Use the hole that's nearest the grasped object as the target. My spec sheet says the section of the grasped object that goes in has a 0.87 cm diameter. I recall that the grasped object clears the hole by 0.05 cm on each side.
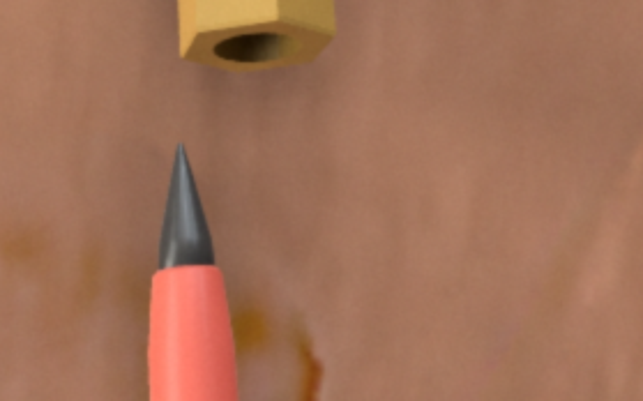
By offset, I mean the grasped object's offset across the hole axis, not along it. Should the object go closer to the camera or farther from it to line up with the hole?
Closer

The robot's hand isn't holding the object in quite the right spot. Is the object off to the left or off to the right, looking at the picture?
It's off to the left.
